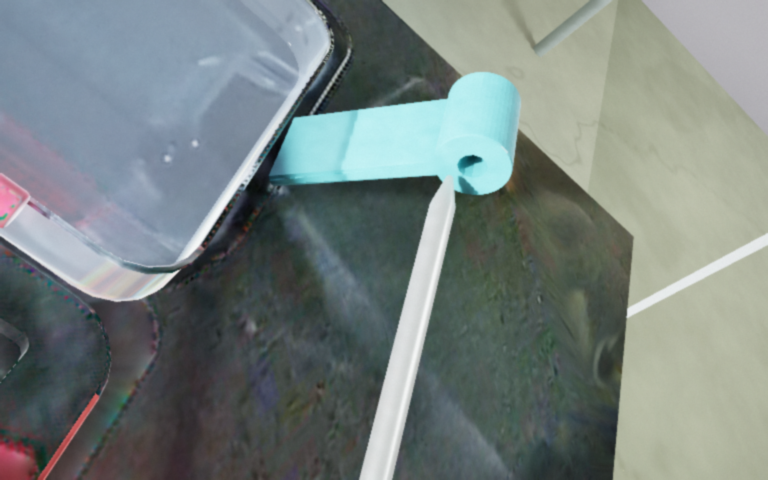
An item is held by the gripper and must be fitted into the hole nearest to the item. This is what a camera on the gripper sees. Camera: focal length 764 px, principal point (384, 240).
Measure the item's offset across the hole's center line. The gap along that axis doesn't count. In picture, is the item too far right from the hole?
No
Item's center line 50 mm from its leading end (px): (396, 384)
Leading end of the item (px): (449, 177)

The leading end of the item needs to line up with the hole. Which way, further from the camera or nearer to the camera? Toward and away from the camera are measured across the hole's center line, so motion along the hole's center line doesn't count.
Nearer

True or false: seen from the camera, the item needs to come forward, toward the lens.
True
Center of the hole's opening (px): (472, 166)
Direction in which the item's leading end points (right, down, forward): [0.24, -0.81, 0.53]

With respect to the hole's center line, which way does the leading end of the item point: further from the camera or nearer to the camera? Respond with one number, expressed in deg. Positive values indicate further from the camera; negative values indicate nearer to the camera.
-9

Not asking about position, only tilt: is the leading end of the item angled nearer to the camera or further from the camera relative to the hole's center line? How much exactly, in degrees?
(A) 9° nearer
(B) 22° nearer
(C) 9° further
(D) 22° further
A
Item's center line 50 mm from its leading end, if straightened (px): (410, 367)
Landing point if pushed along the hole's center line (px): (451, 167)
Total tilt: 9°
